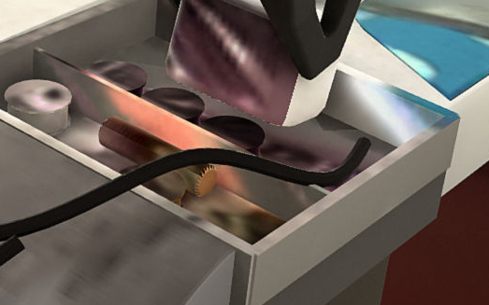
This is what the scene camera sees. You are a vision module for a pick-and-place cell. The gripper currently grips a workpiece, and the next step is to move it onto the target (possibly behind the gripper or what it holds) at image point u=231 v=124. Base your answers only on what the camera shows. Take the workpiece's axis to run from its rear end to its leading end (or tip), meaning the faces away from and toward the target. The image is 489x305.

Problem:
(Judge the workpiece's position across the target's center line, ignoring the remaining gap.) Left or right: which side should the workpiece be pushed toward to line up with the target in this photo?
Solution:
left

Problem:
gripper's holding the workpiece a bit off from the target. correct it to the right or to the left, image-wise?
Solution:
to the left

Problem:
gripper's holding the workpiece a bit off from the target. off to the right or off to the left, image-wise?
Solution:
to the right

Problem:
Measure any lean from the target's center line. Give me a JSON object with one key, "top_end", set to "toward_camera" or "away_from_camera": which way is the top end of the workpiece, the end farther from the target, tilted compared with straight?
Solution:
{"top_end": "away_from_camera"}

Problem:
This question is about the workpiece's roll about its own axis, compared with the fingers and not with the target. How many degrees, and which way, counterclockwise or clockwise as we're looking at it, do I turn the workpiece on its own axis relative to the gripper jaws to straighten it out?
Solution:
10 degrees clockwise

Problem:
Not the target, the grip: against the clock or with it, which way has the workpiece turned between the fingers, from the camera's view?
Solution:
against

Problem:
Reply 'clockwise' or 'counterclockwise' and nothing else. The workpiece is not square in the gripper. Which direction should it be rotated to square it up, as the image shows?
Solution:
clockwise

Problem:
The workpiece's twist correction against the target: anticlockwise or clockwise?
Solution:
The twist correction is clockwise.

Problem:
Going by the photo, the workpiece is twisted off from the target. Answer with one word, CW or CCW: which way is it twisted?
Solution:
CCW

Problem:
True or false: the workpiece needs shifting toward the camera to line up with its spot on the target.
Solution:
False

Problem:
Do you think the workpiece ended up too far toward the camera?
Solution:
Yes

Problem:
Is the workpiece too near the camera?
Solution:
Yes

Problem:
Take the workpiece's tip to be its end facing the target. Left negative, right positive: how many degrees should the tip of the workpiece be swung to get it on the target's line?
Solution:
8°

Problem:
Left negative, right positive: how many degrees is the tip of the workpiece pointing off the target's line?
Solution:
-8°

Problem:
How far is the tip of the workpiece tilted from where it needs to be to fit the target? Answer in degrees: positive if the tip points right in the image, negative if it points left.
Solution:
-8°
